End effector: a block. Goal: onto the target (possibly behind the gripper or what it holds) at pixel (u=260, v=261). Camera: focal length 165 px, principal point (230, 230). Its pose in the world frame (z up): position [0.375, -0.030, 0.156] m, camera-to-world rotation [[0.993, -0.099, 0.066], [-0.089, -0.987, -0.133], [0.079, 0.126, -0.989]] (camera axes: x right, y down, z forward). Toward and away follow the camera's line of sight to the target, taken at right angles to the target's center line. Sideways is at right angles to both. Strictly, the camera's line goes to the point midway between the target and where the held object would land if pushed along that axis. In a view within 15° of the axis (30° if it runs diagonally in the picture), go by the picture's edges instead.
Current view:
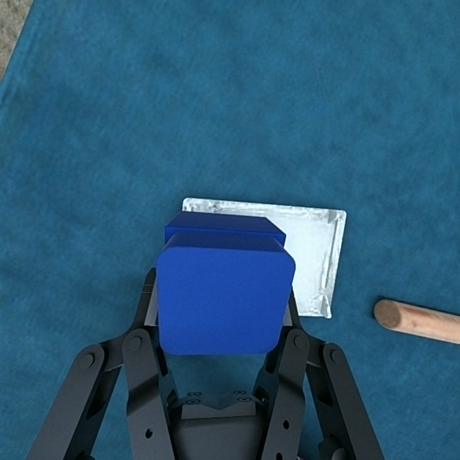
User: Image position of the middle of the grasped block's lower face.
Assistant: (221, 253)
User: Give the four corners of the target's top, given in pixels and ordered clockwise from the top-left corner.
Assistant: (178, 196), (347, 210), (329, 316), (173, 312)
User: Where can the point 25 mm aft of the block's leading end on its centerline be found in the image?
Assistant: (222, 270)
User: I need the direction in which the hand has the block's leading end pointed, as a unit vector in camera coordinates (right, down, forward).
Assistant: [-0.08, -0.31, 0.95]
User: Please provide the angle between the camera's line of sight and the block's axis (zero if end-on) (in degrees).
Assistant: 26
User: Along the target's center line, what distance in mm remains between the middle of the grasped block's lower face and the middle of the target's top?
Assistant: 12.0 mm
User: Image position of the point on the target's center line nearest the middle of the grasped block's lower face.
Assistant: (264, 266)
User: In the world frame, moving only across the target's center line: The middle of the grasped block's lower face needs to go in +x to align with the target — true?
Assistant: Yes
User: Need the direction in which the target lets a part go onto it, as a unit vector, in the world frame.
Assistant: [0.00, 0.00, -1.00]
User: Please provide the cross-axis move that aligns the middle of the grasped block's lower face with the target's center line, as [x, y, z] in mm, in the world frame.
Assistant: [33.8, -14.7, 0.0]
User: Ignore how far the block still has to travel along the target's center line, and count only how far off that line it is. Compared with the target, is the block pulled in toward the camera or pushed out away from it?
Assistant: Pulled in
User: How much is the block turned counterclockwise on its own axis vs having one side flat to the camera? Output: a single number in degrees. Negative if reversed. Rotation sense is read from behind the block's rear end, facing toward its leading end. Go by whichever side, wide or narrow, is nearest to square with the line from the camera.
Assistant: -8
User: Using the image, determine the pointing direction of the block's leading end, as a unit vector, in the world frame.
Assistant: [0.02, 0.19, -0.98]
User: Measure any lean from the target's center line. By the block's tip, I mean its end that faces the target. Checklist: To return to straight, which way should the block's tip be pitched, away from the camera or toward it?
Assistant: The tip should be pitched 10° away from the camera.
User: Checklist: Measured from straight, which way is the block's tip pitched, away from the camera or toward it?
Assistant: The tip is pitched 10° toward the camera.
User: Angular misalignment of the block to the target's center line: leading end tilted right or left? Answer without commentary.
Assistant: Right
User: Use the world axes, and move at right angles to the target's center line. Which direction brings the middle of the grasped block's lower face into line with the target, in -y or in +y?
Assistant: -y
